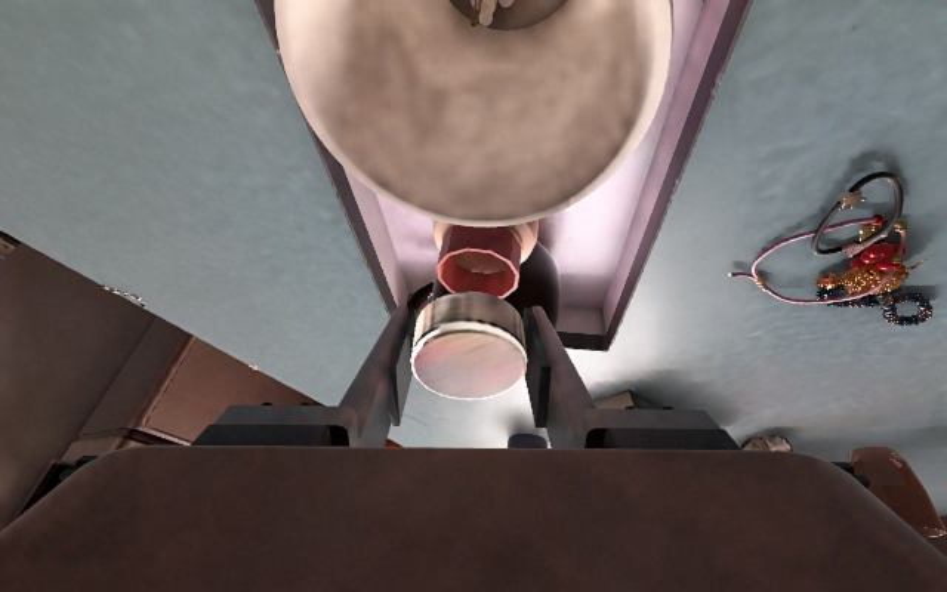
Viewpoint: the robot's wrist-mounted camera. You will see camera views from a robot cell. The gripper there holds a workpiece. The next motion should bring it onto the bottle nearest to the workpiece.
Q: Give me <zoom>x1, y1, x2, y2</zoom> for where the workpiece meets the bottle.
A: <zoom>360, 200, 580, 420</zoom>
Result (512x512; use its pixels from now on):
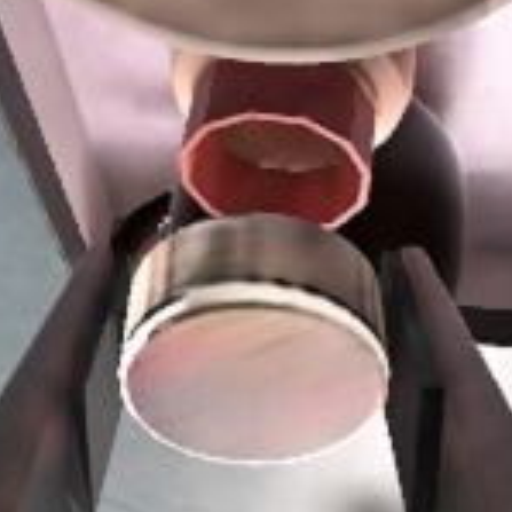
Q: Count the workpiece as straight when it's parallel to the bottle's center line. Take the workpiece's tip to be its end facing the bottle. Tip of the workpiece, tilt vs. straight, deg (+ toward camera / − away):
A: -11°
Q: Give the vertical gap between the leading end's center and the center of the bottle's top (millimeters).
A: 26.0 mm
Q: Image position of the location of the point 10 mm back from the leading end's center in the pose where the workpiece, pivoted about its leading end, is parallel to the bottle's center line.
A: (247, 352)
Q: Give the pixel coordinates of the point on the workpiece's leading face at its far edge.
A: (246, 375)
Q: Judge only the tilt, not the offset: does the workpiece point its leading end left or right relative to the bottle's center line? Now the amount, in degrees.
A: left, 6 degrees
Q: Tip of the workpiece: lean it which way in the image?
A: Right
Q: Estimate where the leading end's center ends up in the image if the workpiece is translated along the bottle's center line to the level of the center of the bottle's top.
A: (275, 177)
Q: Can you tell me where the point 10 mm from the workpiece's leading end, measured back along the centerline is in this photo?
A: (255, 346)
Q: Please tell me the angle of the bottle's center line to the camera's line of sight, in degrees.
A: 52 degrees
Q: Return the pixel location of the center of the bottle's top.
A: (273, 178)
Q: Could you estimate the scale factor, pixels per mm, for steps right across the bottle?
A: 5.5
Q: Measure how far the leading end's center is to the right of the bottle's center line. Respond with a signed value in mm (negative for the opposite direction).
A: 0.3
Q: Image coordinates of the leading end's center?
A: (255, 299)
